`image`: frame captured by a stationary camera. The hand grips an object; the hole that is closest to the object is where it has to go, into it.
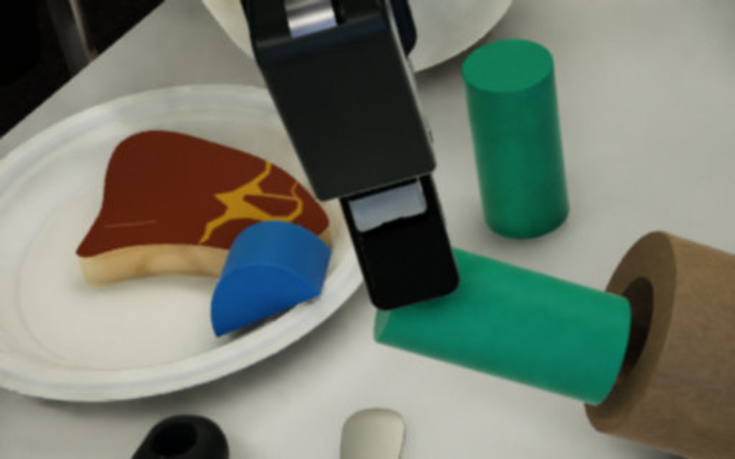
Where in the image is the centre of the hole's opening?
(627, 330)
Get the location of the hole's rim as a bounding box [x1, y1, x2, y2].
[602, 276, 653, 384]
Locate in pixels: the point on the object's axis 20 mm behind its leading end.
(535, 329)
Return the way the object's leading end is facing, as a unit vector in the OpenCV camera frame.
[0.95, 0.28, 0.12]
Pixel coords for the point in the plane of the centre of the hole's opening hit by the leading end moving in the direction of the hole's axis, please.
(634, 359)
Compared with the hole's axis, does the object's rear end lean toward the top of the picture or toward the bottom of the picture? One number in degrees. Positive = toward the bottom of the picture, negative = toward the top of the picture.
1
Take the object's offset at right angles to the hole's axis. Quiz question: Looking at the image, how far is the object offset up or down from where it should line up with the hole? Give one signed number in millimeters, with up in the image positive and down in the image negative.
-6.4 mm
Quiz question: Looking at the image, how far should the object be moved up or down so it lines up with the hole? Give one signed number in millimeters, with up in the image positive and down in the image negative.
+6.4 mm
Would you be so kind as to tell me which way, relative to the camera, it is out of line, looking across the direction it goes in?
Toward the camera
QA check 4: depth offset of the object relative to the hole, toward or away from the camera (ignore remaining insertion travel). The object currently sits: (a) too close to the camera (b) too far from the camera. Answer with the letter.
a
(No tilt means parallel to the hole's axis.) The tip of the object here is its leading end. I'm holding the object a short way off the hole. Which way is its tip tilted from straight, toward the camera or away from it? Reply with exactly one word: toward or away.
toward
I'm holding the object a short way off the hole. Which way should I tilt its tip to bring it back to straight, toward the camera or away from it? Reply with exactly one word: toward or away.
away
